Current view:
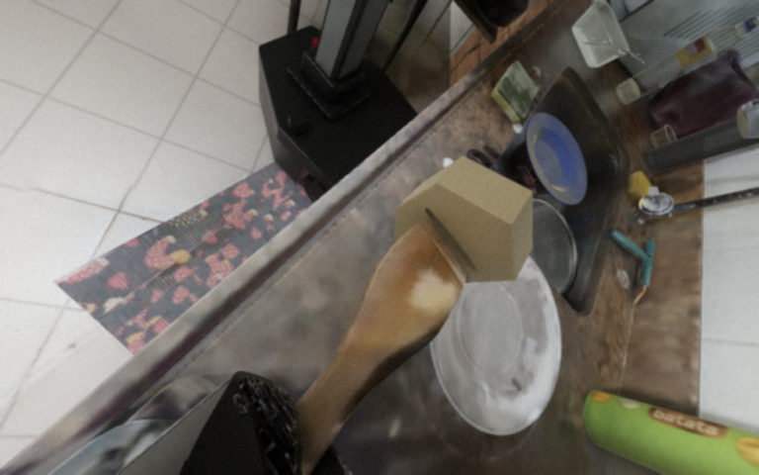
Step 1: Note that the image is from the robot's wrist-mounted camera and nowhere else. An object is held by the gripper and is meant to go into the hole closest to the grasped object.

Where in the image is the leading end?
(445, 247)
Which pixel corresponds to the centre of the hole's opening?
(451, 240)
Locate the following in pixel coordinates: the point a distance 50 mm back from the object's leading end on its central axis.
(415, 287)
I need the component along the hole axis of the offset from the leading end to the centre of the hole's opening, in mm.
6.9 mm
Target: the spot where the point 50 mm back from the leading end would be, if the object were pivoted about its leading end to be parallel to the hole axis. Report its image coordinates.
(408, 295)
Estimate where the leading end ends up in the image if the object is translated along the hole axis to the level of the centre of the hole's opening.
(450, 241)
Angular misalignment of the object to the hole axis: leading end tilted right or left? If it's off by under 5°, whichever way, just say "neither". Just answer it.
neither
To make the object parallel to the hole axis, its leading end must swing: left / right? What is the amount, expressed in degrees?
Right, 1°
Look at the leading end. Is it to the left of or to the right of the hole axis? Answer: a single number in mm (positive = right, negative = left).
-0.4
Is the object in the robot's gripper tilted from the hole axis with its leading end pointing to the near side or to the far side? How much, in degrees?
Far side, 16°
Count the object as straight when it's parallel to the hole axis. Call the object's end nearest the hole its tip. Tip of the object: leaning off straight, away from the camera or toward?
Away
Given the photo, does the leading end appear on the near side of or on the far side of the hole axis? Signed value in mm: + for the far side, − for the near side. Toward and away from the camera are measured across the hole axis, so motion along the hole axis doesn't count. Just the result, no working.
1.8
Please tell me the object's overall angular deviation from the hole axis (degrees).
16°
